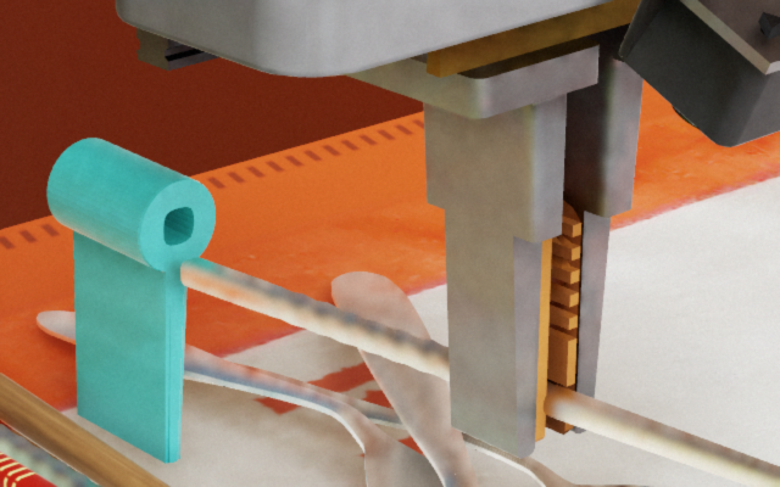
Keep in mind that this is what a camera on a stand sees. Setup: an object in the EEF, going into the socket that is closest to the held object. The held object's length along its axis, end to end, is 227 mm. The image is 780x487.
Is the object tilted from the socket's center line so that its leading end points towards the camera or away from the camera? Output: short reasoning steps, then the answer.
Leading end at (189, 270)
50 mm back along its center line: (369, 335)
If it were straight, that would be at (370, 356)
The difference has a component of 9.8 px towards the camera
At about 3.83 px/mm, that's 9.8 / 3.83 = 2.6 mm
Its tail end leans asin(2.6 / 50) = 3° that way, so its leading end points away from the camera
Answer: away

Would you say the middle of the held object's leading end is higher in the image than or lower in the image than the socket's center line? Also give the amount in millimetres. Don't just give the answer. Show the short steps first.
Leading end at (189, 270), socket at (178, 226)
Gap along the axis ≈ 5.4 mm
Pushed straight in, it lands at (171, 262)
Its miss has a component of 35.5 px down in the image
Scale that way ≈ 5.33 px/mm
Offset = 35.5 / 5.33 = 6.7 mm
Answer: lower, 6.7 mm

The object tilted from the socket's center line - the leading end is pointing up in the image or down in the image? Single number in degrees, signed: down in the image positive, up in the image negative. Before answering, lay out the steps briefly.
Leading end at (189, 270)
50 mm back along its center line: (369, 335)
If it were straight, that would be at (370, 356)
The difference has a component of 18.9 px up in the image
At about 5.76 px/mm, that's 18.9 / 5.76 = 3.3 mm
Its tail end leans asin(3.3 / 50) = 4° that way, so its leading end points down in the image
Answer: 4
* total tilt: 5 degrees
